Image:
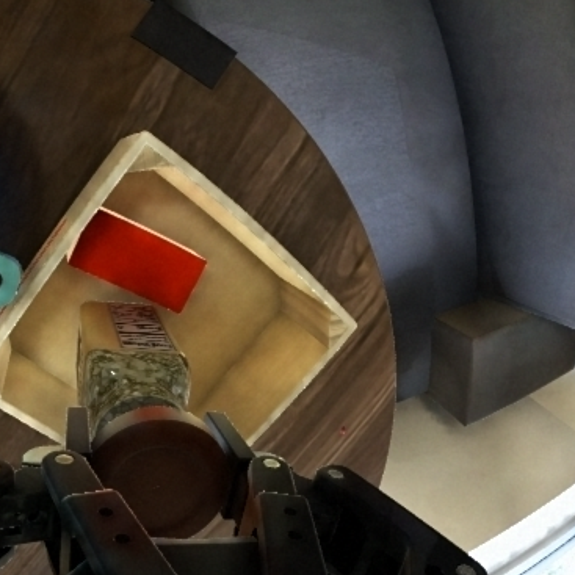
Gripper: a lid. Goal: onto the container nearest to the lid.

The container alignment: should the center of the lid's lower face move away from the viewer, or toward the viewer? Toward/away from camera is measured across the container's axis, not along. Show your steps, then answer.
Leading end at (153,471), container at (142,439)
Gap along the axis ≈ 21.7 mm
Pushed straight on, it lands at (142,435)
Its miss has a component of 4.6 px toward the viewer
Scale that way ≈ 2.35 px/mm
Offset = 4.6 / 2.35 = 2.0 mm
Answer: Away

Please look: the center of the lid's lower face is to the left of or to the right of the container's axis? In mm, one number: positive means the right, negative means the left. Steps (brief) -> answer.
Leading end at (153,471), container at (142,439)
Gap along the axis ≈ 21.7 mm
Pushed straight on, it lands at (142,435)
Its miss has a component of 1.5 px to the right
Scale that way ≈ 2.83 px/mm
Offset = 1.5 / 2.83 = 0.5 mm
Answer: 0.5

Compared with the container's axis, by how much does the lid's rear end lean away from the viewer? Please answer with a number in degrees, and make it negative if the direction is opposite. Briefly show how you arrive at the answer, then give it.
If it were straight, the lid would be seen about 38° from end-on
It's seen about 31° from end-on
Its rear end leans 38 - 31 = 7° toward the viewer, so its leading end points away from the viewer
Answer: -7

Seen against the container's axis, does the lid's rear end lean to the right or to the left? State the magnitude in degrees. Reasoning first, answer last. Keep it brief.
Leading end at (153,471)
10 mm back along its center line: (157,488)
If it were straight, that would be at (158,491)
The difference has a component of 0.1 px to the left
At about 3.37 px/mm, that's 0.1 / 3.37 = 0.0 mm
Its rear end leans asin(0.0 / 10) = 0° that way
Answer: 0 degrees

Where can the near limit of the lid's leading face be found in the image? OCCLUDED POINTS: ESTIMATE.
(135,408)

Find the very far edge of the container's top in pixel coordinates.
(153,479)

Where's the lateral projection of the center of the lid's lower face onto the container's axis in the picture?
(152,476)
